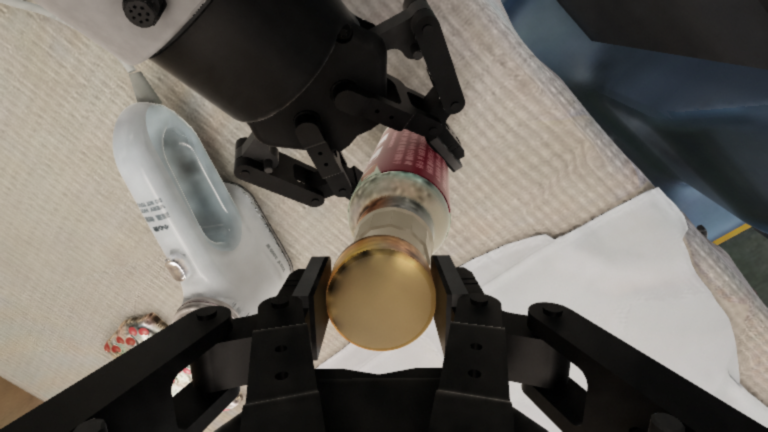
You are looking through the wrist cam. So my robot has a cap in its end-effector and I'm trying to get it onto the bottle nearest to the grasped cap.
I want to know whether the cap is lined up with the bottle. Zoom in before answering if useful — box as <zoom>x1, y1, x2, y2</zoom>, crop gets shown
<zoom>310, 220, 470, 380</zoom>
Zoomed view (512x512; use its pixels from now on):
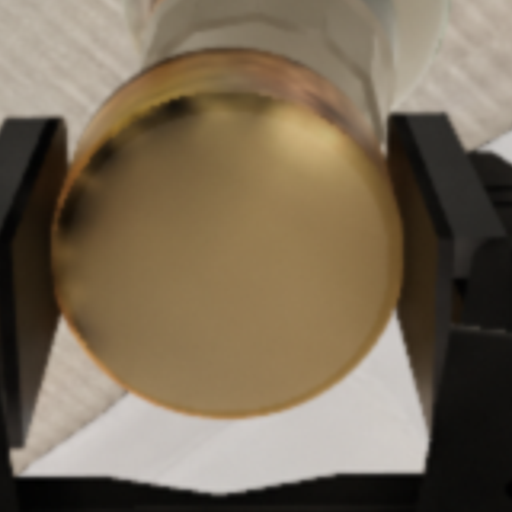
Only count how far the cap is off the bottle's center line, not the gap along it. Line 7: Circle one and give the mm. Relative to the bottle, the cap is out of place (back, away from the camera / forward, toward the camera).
Back, away from the camera, 2.3 mm
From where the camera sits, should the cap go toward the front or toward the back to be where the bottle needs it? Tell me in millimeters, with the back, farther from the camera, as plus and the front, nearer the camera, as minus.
-2.3 mm
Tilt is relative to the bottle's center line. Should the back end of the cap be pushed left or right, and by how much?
Left, 4°
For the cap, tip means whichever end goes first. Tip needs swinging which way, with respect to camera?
Toward the camera.
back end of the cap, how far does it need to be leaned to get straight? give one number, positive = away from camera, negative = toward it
+15°
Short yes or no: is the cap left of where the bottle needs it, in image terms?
Yes
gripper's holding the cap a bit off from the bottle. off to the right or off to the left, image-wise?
to the left
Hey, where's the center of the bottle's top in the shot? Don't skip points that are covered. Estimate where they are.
(254,126)
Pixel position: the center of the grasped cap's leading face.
(228,201)
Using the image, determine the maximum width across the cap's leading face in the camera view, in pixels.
323 px
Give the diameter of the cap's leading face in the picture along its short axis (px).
301 px
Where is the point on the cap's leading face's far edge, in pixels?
(202,346)
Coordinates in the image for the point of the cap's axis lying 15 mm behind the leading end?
(227,251)
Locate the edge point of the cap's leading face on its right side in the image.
(386,229)
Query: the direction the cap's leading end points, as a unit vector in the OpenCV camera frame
[0.00, -0.22, 0.98]
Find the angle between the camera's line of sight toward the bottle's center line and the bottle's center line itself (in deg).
33 degrees
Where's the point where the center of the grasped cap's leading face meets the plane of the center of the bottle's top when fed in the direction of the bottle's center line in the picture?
(241,137)
